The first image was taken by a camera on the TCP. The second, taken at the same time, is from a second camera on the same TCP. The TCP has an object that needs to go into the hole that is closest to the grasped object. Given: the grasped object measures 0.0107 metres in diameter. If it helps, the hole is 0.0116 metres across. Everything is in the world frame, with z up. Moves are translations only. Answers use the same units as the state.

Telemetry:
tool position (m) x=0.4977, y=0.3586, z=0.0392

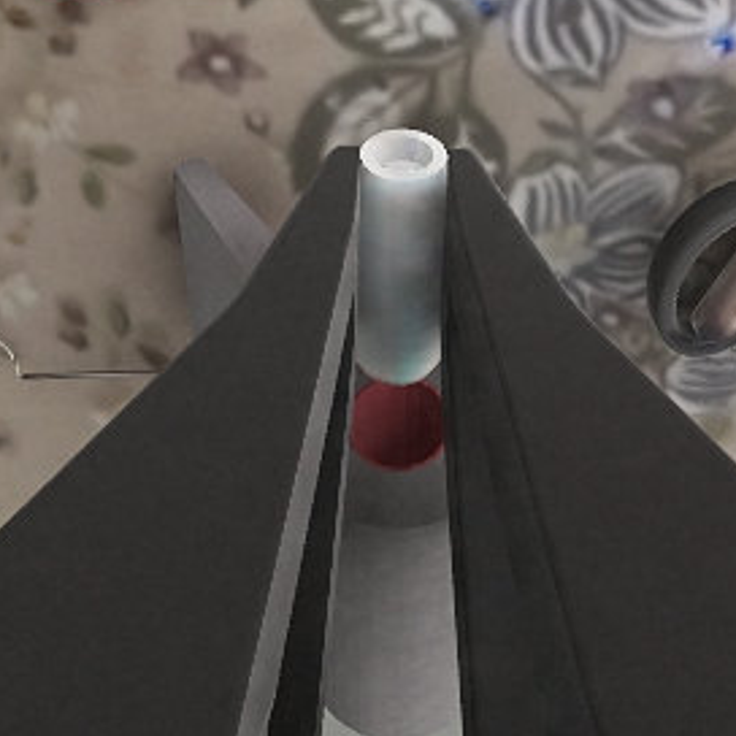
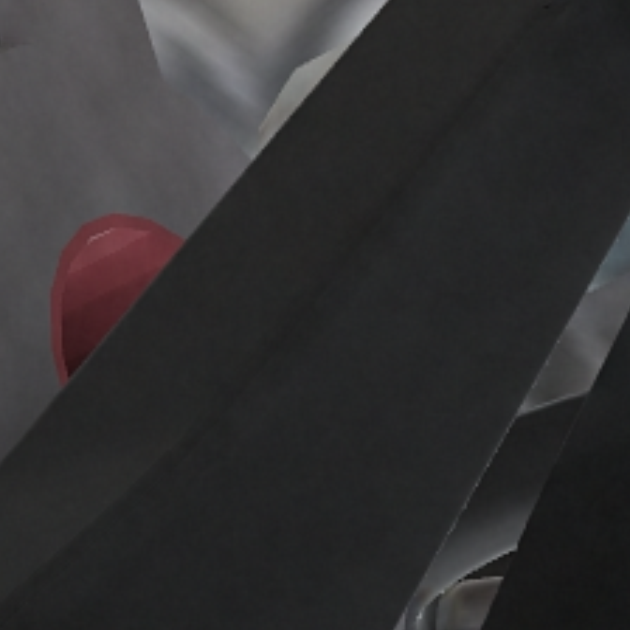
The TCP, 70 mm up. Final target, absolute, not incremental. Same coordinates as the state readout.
x=0.4977, y=0.3586, z=0.1092
